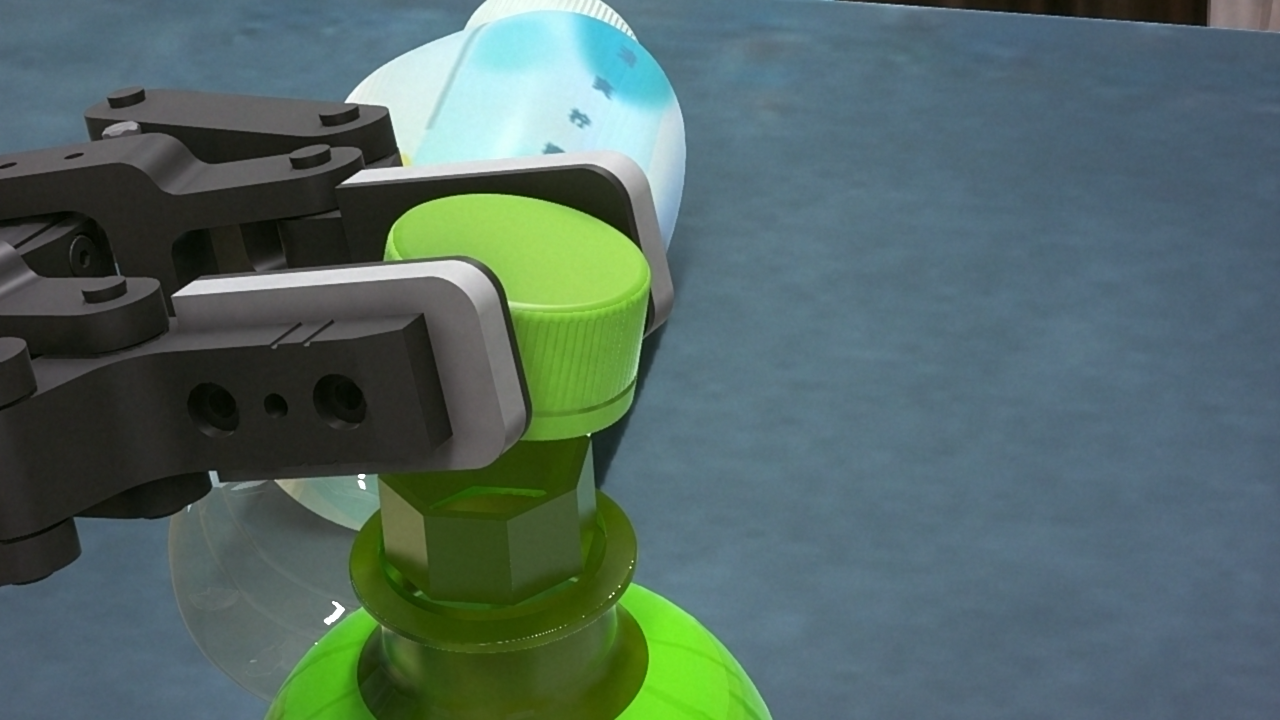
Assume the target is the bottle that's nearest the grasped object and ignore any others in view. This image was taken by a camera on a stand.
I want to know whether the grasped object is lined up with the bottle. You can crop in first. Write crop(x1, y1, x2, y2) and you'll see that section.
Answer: crop(140, 140, 620, 620)
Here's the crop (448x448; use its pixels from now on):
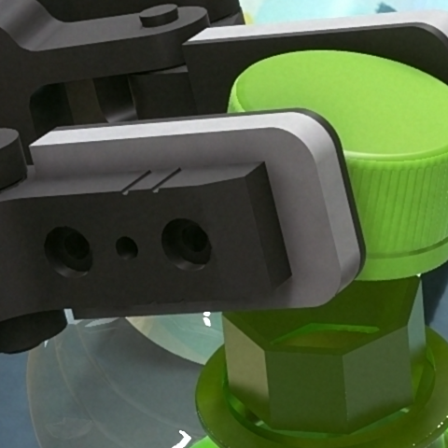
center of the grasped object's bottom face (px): (335, 219)
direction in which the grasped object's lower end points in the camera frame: [-0.16, 0.88, 0.45]
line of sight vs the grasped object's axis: 63 degrees
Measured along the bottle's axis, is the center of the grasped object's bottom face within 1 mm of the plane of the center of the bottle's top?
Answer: no
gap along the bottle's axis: 1.41 cm
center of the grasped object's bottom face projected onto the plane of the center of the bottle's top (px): (343, 313)
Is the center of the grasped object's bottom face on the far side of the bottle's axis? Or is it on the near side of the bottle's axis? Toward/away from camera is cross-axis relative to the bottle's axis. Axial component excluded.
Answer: near side
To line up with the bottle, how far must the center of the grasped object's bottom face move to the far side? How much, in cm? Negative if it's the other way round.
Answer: 0.39
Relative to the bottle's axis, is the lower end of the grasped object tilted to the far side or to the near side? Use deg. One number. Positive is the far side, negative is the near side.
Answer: -7
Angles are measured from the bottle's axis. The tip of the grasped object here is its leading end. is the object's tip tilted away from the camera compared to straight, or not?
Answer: no
